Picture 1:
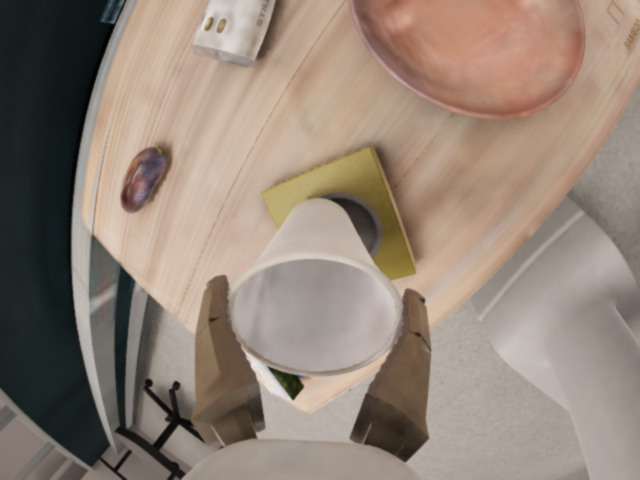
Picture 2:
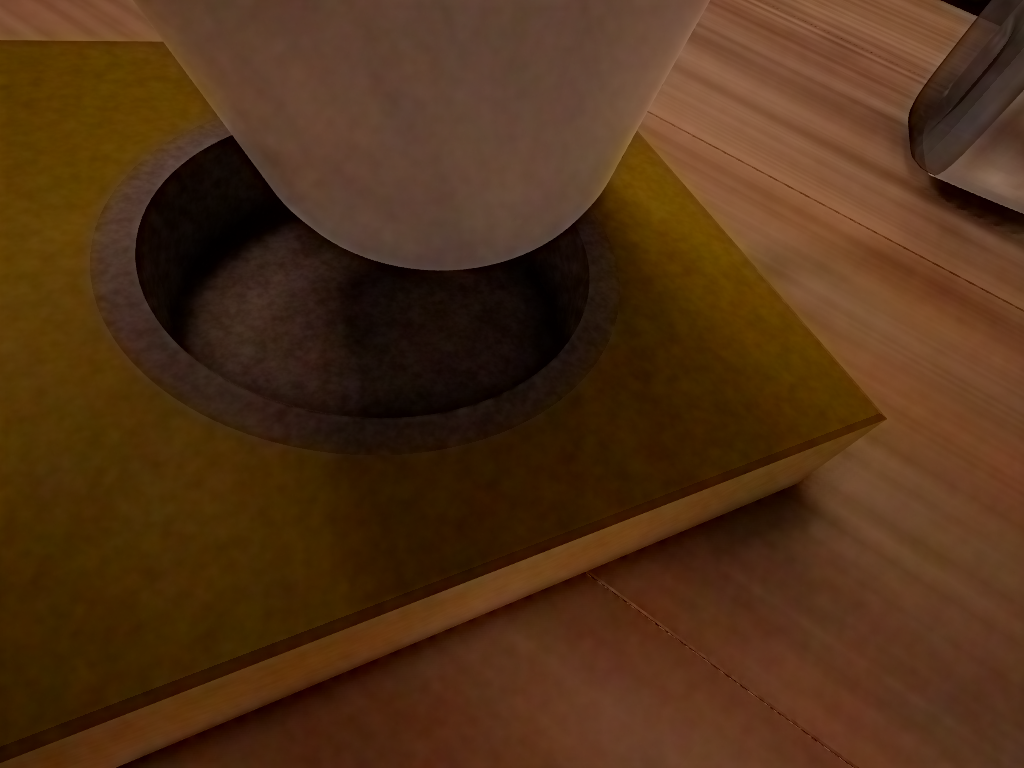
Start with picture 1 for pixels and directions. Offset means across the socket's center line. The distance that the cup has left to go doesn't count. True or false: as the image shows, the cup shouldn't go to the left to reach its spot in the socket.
True
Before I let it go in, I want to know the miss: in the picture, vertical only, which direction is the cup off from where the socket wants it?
Up
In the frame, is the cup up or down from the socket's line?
It's up from the line in the frame.
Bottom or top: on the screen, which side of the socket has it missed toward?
top
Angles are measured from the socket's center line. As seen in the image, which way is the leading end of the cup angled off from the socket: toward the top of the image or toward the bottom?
top
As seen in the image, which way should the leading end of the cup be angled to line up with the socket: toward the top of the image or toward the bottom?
bottom
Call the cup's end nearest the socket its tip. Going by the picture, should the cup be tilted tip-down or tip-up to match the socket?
tip-down
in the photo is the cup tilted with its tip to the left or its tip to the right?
left
